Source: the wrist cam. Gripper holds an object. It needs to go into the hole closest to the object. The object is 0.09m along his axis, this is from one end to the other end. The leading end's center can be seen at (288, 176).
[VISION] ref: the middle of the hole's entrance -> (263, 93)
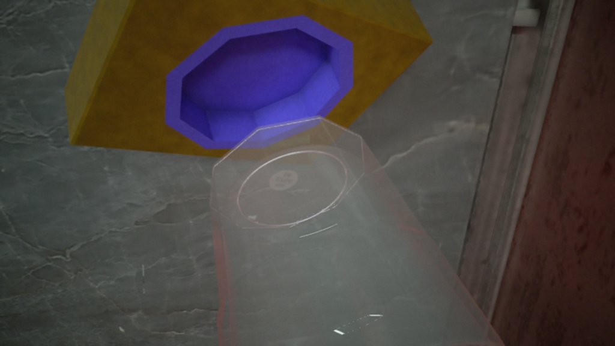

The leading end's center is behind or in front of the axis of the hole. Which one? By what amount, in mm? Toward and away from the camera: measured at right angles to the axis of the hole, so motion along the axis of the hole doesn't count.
4.2 mm behind
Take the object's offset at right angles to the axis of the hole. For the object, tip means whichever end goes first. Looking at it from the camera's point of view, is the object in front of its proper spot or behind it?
behind
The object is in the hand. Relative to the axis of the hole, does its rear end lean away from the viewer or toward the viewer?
Toward
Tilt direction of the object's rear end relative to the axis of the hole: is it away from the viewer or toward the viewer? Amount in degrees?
11° toward
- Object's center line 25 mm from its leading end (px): (306, 227)
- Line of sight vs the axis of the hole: 53°
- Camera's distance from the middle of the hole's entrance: 21.5 cm
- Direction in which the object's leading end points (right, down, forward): [-0.29, -0.73, 0.62]
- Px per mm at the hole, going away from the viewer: 1.4
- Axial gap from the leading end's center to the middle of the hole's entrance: 39.4 mm
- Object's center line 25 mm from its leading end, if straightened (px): (307, 233)
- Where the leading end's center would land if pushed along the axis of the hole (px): (262, 99)
